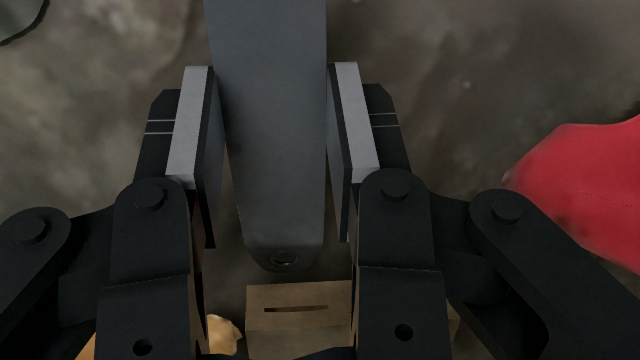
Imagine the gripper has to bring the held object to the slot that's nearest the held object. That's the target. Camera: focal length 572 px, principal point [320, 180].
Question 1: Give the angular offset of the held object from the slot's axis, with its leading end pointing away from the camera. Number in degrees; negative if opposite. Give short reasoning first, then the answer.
If it were straight, the held object would be seen about 35° from end-on
It's seen about 27° from end-on
Its rear end leans 35 - 27 = 8° nearer to the camera, so its leading end points further from the camera
=> 8
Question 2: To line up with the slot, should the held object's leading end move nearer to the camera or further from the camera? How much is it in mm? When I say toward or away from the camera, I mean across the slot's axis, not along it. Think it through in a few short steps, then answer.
Leading end at [286, 271], slot at [296, 309]
Gap along the axis ≈ 5.3 mm
Pushed straight in, it lands at [286, 280]
Its miss has a component of 29.1 px further from the camera
Scale that way ≈ 2.37 px/mm
Offset = 29.1 / 2.37 = 12.3 mm
=> 12.3 mm nearer
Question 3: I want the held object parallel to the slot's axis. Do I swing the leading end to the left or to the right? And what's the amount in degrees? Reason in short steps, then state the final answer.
Leading end at [286, 271]
50 mm back along its center line: [280, 193]
If it were straight, that would be at [281, 173]
The difference has a component of 1.9 px to the left
At about 3.41 px/mm, that's 1.9 / 3.41 = 0.6 mm
Its rear end leans asin(0.6 / 50) = 1° that way, so its leading end points to the right
=> 1° left
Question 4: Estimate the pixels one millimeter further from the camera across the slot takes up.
2.5
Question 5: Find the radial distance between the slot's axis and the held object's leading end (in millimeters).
12.6
